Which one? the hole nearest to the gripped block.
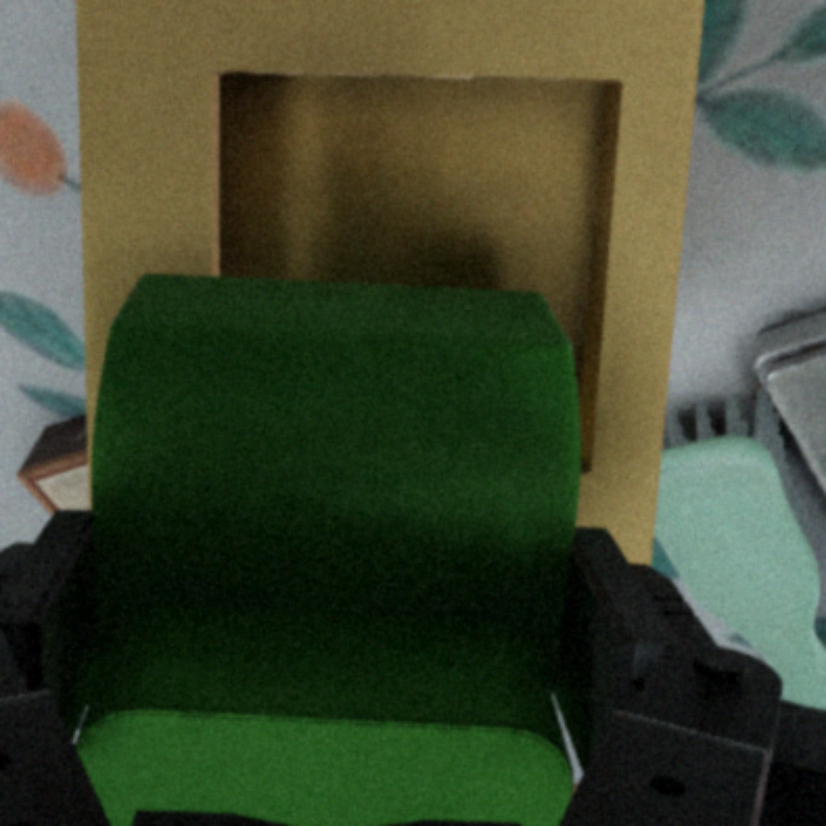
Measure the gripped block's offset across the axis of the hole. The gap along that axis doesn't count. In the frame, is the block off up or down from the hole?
down
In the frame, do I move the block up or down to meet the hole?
up
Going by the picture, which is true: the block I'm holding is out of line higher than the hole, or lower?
lower
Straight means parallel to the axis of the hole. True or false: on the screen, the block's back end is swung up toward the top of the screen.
False
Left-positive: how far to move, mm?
-12.7 mm
